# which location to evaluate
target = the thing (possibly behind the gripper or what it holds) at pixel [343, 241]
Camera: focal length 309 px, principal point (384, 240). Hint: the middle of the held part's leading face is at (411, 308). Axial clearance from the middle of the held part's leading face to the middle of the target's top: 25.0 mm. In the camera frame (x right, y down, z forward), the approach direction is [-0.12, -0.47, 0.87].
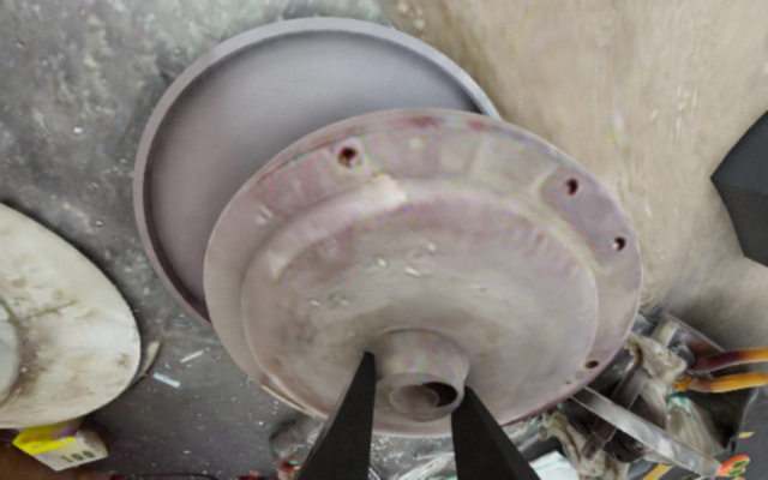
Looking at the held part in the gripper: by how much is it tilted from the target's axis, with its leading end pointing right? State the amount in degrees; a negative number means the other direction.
10.4

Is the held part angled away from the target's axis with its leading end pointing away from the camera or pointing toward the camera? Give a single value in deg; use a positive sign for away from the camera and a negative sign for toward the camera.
-3.1
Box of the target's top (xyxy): [133, 17, 519, 367]
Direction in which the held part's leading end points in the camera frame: [0.05, -0.54, 0.84]
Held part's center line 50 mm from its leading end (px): (414, 399)
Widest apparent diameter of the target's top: 389 px
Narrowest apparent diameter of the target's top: 348 px
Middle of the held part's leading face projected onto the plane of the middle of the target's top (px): (403, 281)

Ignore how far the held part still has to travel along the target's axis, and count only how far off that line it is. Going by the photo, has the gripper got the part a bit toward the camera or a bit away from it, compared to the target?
A bit away from the camera, 34 mm.

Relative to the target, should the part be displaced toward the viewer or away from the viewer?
Toward the viewer
